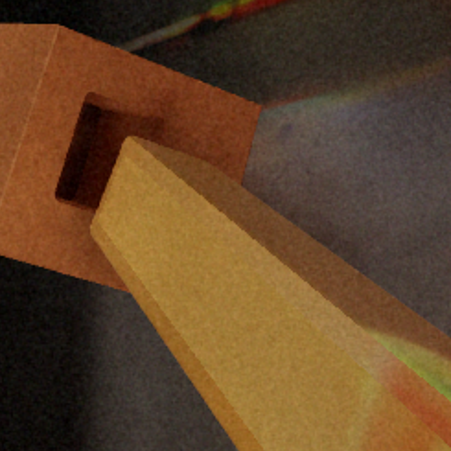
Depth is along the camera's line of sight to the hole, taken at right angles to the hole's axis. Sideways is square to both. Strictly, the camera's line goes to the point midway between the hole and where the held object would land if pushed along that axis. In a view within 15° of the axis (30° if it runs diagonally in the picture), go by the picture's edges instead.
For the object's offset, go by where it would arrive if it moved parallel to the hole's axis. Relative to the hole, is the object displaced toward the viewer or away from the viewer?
Away from the viewer
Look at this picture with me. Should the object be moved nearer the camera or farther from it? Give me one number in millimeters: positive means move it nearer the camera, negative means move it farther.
+5.4 mm
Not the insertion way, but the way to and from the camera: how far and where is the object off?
5.4 mm too far from the camera
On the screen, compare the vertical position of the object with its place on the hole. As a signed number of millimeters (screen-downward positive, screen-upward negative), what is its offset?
+6.0 mm
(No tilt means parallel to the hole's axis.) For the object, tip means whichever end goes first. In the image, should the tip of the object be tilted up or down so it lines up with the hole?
down
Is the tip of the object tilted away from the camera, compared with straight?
Yes
